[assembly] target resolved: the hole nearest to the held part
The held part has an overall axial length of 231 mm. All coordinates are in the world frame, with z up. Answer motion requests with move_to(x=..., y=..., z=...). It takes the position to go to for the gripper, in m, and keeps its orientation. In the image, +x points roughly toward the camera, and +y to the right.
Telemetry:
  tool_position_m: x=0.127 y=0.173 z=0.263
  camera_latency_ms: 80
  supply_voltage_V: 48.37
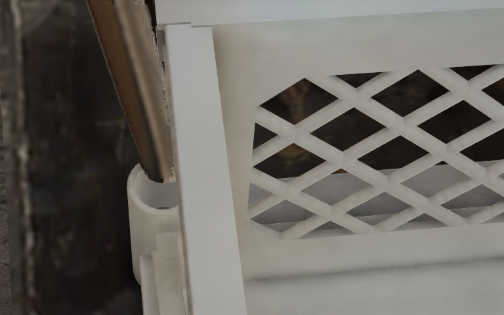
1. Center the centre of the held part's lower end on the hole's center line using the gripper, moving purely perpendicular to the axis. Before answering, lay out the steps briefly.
Now at x=0.127 y=0.173 z=0.263
Move by x=0.002 y=-0.001 z=0.000
x: 0.127 + 0.002 = 0.129
y: 0.173 - 0.001 = 0.172
z: 0.263 + 0.000 = 0.263
=> move_to(x=0.129, y=0.172, z=0.263)
